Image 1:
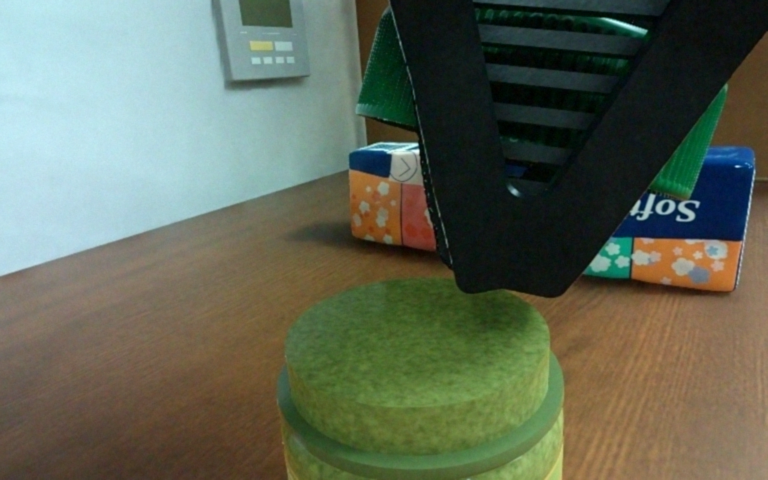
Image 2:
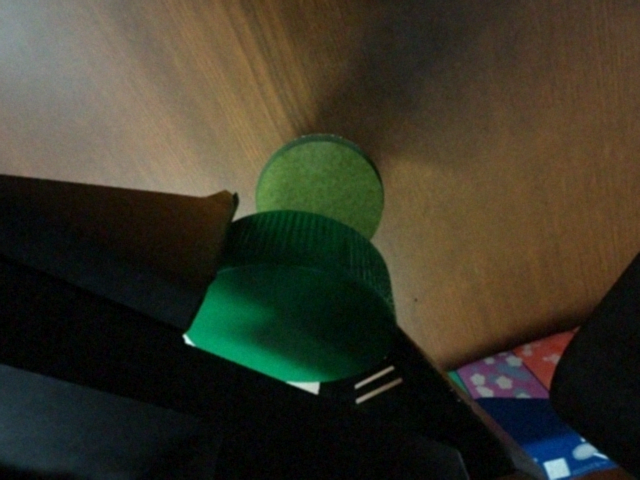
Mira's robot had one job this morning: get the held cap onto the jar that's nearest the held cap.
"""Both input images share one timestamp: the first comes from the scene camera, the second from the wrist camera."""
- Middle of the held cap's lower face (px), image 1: [510, 155]
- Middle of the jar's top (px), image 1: [414, 325]
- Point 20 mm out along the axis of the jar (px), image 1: [409, 242]
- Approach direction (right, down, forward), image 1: [0.07, 0.95, 0.32]
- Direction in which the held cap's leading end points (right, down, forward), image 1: [-0.25, 0.95, 0.20]
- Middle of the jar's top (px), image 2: [320, 208]
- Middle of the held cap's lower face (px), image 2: [295, 286]
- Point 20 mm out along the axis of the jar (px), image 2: [321, 220]
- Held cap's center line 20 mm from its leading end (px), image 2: [287, 337]
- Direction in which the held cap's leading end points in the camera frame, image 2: [0.05, -0.64, 0.77]
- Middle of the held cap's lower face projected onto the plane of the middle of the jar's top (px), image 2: [301, 248]
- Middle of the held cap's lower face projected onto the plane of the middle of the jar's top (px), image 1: [509, 316]

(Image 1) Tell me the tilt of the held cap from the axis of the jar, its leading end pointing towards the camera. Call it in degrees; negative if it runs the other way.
+9

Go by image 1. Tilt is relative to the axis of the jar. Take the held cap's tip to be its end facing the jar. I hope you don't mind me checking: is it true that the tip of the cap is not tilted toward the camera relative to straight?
No

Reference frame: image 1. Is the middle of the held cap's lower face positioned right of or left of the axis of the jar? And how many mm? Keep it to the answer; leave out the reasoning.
Right, 21.5 mm

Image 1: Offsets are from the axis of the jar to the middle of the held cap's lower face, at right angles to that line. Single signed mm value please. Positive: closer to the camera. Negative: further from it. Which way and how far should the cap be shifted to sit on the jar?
4.2

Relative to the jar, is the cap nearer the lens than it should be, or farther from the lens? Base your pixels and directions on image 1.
Farther

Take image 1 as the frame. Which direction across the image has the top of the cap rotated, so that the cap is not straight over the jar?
Right

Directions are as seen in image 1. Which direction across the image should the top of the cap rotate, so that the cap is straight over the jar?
Left
